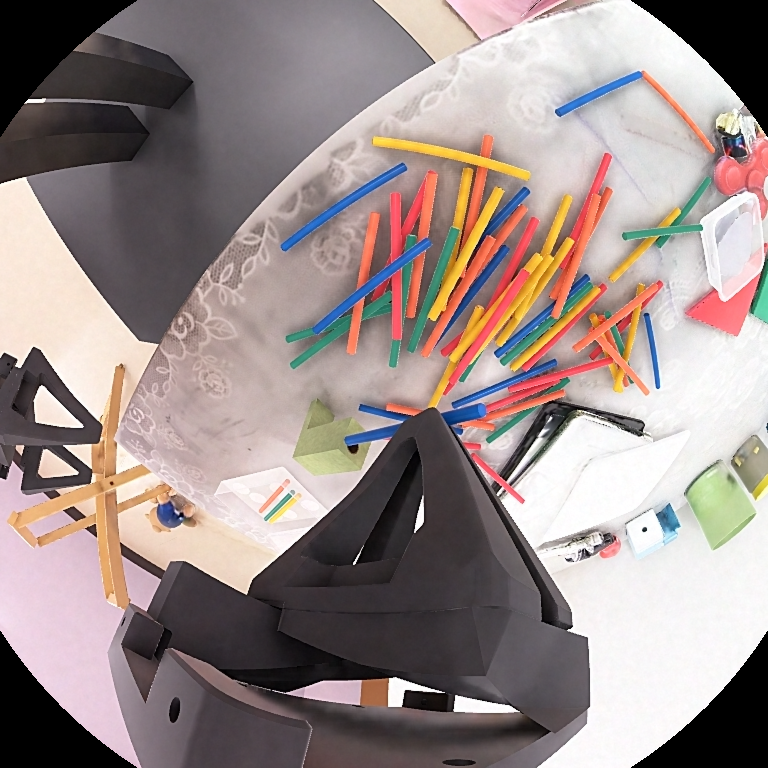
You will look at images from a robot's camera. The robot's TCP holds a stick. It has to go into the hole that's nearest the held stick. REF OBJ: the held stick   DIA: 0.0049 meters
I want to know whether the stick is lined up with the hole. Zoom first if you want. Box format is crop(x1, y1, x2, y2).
crop(300, 380, 410, 490)
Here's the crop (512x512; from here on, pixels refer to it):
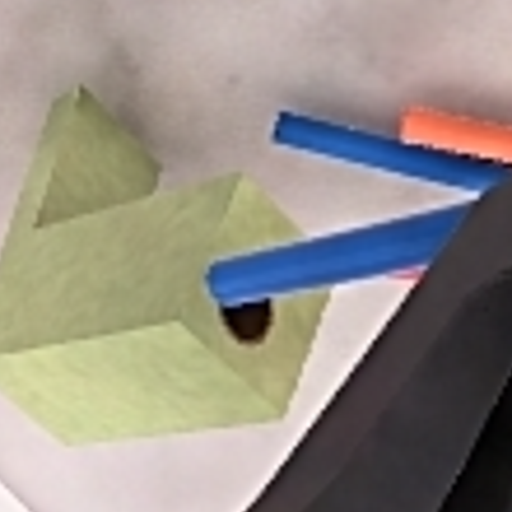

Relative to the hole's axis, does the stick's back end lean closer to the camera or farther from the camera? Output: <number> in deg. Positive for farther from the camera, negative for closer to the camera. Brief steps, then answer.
Leading end at [223, 282]
30 mm back along its center line: [414, 241]
If it were straight, that would be at [457, 228]
The difference has a component of 39.6 px closer to the camera
At about 6.47 px/mm, that's 39.6 / 6.47 = 6.1 mm
Its back end leans asin(6.1 / 30) = 12° that way, so its leading end points farther from the camera
So: -12

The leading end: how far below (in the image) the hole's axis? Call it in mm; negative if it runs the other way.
-3.0

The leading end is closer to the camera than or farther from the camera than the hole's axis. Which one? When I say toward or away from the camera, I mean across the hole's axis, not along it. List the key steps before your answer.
Leading end at [223, 282], hole at [246, 306]
Gap along the axis ≈ 3.3 mm
Pushed straight in, it lands at [201, 287]
Its miss has a component of 39.9 px closer to the camera
Scale that way ≈ 6.5 px/mm
Offset = 39.9 / 6.5 = 6.1 mm
So: Closer

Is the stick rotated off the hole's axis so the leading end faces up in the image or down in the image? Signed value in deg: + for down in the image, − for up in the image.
-1
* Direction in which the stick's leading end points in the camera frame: [-0.64, 0.26, 0.72]
